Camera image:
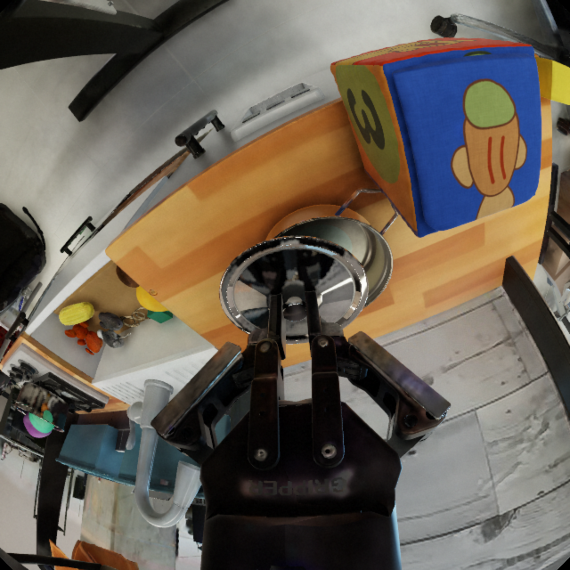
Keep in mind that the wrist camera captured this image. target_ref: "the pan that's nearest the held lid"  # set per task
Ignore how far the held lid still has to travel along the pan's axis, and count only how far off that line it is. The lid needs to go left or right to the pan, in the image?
Right
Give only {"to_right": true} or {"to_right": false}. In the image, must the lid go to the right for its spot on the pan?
{"to_right": true}
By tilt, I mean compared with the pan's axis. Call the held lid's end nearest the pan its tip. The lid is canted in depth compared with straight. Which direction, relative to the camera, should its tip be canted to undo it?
Toward the camera
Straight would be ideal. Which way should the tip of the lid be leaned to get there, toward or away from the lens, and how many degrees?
Toward the lens, 2°
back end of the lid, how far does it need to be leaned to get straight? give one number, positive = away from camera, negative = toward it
+2°
